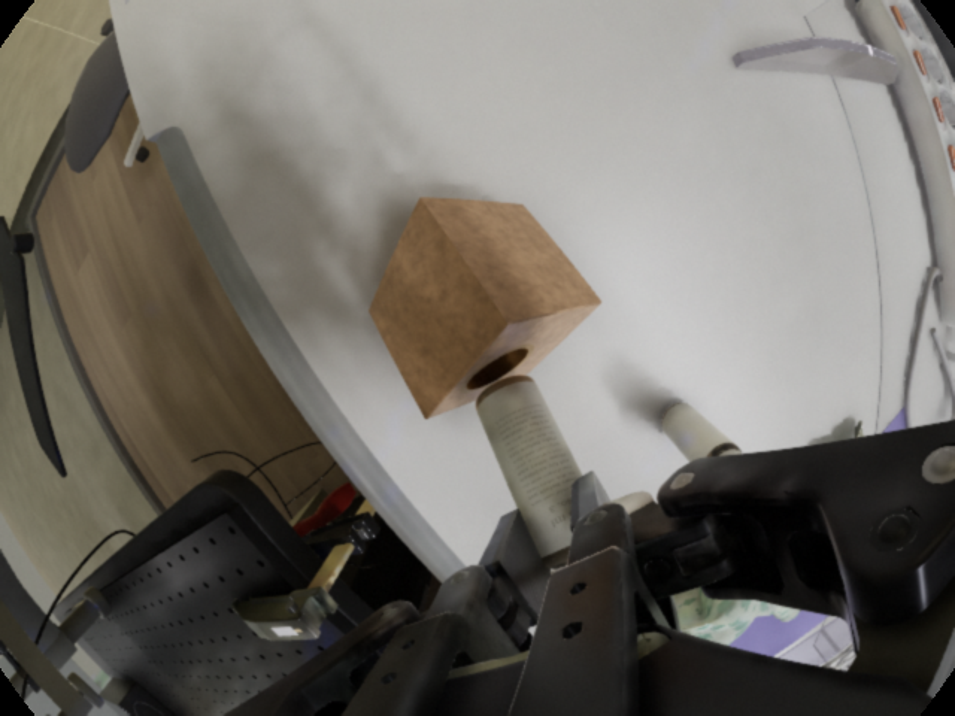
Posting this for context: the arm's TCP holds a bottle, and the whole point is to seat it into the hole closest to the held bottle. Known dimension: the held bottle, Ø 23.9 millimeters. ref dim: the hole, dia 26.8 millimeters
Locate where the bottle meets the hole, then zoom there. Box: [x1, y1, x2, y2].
[390, 290, 720, 620]
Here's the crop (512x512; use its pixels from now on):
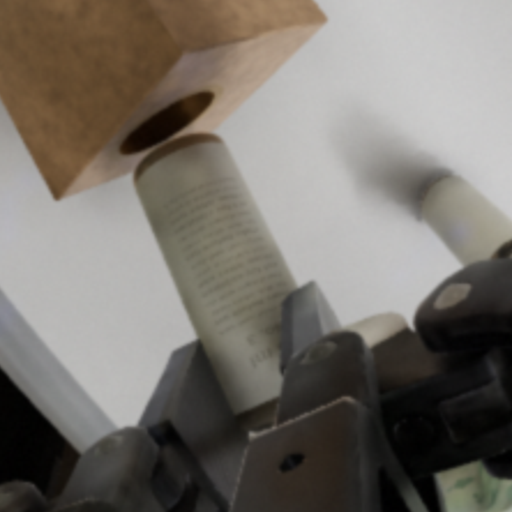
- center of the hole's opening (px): [167, 124]
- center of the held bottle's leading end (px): [177, 158]
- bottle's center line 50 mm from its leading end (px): [267, 354]
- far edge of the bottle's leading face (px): [186, 175]
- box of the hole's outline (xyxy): [118, 91, 214, 155]
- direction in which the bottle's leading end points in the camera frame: [-0.35, -0.78, 0.51]
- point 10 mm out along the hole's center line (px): [189, 158]
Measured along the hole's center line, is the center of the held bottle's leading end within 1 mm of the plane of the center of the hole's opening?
no
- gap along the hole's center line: 8.5 mm
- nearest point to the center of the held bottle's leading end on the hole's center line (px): [186, 153]
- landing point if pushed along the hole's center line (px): [158, 128]
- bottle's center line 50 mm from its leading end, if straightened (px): [289, 340]
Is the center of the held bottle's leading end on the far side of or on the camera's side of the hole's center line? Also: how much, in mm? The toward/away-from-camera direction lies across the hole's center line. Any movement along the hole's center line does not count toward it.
Hard to tell from this view: somewhere between 7.0 mm to the camera's side and 3.0 mm to the far side. A closer look or another angle would help.
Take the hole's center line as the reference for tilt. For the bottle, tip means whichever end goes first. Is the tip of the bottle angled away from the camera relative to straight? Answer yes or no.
yes
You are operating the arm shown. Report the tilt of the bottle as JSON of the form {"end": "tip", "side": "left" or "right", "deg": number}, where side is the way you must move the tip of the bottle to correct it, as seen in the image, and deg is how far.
{"end": "tip", "side": "left", "deg": 6}
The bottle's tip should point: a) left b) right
a
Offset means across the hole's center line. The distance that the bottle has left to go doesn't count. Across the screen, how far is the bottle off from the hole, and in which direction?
2.4 mm to the left
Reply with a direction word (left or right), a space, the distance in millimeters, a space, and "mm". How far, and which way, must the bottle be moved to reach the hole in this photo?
right 2.4 mm
